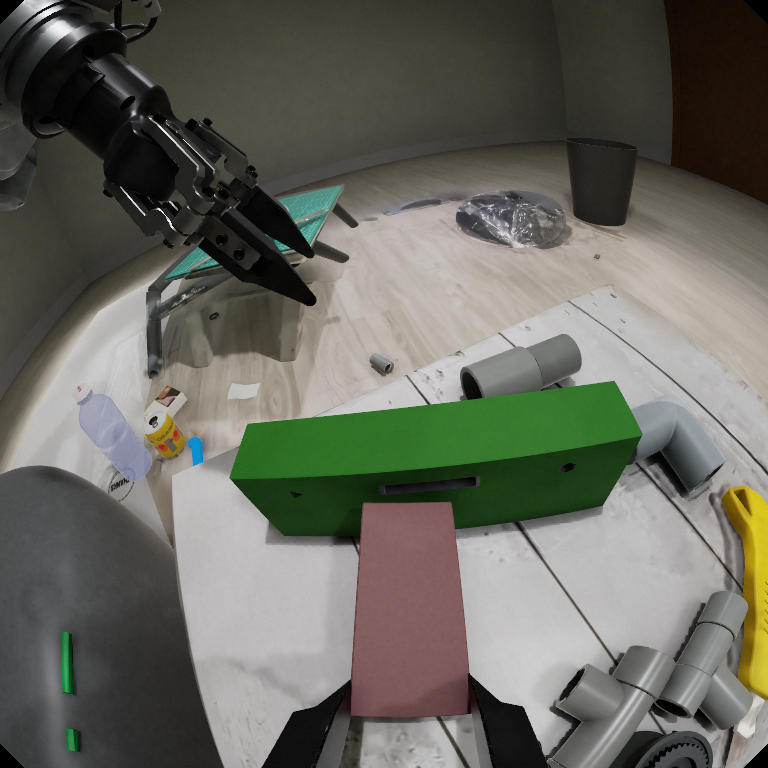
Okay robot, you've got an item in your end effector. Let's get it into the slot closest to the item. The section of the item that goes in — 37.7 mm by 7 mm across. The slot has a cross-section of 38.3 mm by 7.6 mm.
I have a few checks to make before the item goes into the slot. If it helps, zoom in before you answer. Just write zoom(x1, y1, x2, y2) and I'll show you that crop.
zoom(170, 338, 600, 768)
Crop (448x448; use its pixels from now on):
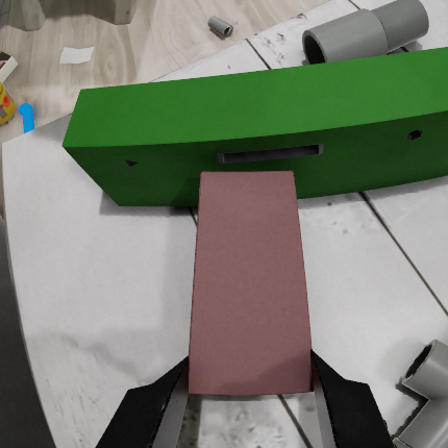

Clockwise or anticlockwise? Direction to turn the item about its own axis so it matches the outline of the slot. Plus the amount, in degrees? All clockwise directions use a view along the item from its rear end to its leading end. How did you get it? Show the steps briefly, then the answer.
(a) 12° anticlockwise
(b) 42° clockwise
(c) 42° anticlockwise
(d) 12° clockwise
Across its leading end, its midline runs from (200, 173) to (292, 173)
Matched to the slot, that would run from (202, 177) to (292, 169)
So it's rolled about 12° clockwise
Final answer: a

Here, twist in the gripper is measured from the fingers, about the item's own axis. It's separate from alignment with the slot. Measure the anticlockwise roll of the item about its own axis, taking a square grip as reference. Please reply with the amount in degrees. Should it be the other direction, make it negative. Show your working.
Across its leading end, its midline runs from (200, 173) to (292, 173)
Square in the fingers, that would run from (201, 175) to (292, 171)
So it's rolled about 7° clockwise
Final answer: -7

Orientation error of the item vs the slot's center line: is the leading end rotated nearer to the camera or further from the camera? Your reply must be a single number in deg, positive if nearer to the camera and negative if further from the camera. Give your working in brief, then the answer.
If it were straight, the item would be seen about 62° from end-on
It's seen about 67° from end-on
Its rear end leans 67 - 62 = 5° further from the camera, so its leading end points nearer to the camera
Final answer: 5

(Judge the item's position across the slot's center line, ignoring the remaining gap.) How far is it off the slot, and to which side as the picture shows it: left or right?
9.3 mm to the left

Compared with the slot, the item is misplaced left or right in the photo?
Left

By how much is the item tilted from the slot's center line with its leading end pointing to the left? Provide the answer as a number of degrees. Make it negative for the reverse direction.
1

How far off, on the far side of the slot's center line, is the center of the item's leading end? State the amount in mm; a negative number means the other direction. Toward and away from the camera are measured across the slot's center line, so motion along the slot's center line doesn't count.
4.9

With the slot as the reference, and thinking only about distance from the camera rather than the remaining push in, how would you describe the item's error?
Further from the camera than the target

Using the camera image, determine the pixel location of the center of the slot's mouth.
(270, 154)

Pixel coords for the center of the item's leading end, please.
(246, 174)

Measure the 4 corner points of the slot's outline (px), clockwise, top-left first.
(220, 153), (319, 144), (318, 154), (223, 163)

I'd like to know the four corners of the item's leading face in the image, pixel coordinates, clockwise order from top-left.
(200, 170), (293, 170), (290, 176), (201, 177)

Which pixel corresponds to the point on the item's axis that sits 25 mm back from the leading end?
(248, 235)

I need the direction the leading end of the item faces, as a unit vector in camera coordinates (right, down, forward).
[0.01, -0.74, 0.68]

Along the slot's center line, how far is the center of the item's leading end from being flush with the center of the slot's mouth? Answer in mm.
5.7 mm

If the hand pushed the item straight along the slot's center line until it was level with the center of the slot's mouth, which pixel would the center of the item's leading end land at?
(246, 161)

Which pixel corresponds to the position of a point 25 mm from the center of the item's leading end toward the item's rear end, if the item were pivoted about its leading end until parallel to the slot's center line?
(247, 233)
